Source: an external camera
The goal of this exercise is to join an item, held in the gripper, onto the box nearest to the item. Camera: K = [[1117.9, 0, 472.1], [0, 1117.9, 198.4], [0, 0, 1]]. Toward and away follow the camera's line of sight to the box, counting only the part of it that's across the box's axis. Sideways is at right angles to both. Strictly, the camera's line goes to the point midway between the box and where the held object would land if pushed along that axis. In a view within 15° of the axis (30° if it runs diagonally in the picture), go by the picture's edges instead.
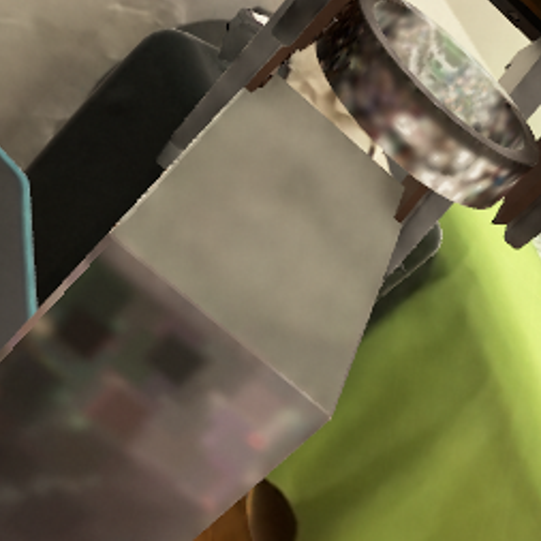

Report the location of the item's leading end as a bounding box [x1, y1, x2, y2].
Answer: [313, 31, 496, 211]
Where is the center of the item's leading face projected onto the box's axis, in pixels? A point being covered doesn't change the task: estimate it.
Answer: [403, 101]
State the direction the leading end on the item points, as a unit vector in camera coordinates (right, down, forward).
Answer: [-0.68, 0.66, 0.31]
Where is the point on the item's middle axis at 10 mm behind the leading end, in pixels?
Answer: [445, 81]
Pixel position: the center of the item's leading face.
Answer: [408, 119]
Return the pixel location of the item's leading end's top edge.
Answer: [319, 32]
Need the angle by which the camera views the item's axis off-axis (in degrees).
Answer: 72
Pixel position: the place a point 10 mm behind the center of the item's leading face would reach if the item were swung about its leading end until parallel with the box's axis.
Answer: [445, 82]
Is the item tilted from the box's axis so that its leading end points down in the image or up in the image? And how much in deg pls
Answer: 1° down
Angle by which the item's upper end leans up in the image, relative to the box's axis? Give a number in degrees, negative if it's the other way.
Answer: 1
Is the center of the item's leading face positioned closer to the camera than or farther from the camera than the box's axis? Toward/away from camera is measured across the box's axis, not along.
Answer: closer
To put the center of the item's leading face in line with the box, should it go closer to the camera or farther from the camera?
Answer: farther
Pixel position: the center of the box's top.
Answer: [296, 207]
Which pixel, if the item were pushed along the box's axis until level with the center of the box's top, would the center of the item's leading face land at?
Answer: [298, 227]
